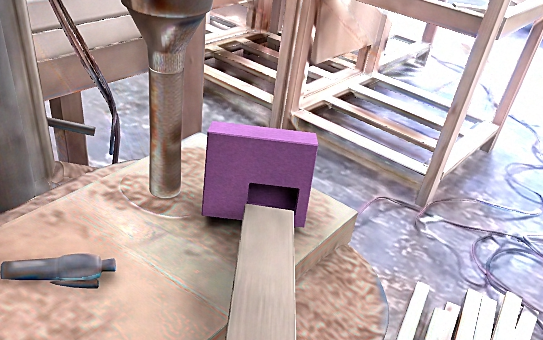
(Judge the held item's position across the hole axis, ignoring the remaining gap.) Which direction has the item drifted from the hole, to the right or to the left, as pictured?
It has drifted to the left.

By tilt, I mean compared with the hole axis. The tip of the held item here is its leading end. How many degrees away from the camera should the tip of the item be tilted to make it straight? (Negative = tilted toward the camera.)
5.8°

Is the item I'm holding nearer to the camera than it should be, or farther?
It's farther than it should be.

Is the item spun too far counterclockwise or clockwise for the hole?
Clockwise

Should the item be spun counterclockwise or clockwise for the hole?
Counterclockwise

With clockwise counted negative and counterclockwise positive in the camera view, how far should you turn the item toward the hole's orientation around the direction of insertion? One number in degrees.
+2.2°
